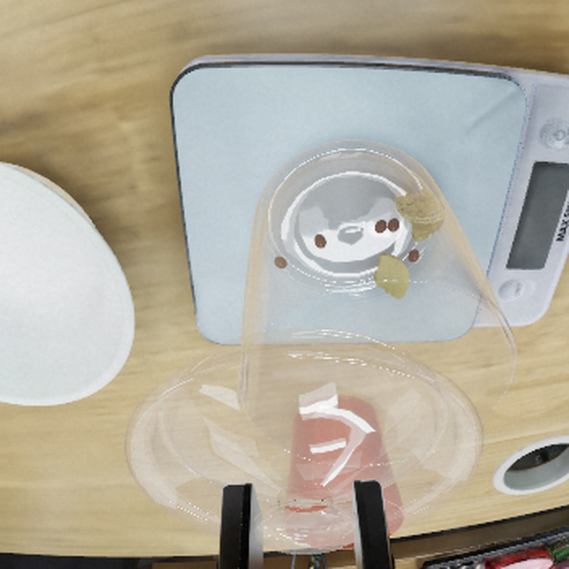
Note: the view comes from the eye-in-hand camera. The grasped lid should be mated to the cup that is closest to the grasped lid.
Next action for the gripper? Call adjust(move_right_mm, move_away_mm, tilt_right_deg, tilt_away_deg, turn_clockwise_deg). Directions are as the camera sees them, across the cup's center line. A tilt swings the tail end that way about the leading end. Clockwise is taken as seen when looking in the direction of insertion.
adjust(23.6, 10.5, 1, 0, 0)
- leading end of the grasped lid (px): [303, 432]
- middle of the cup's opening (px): [380, 390]
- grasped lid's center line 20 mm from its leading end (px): [305, 496]
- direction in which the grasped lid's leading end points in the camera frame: [-0.04, -0.65, 0.76]
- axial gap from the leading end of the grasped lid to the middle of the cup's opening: 20 mm
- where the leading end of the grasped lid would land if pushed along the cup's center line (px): [301, 377]
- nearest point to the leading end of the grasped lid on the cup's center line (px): [390, 444]
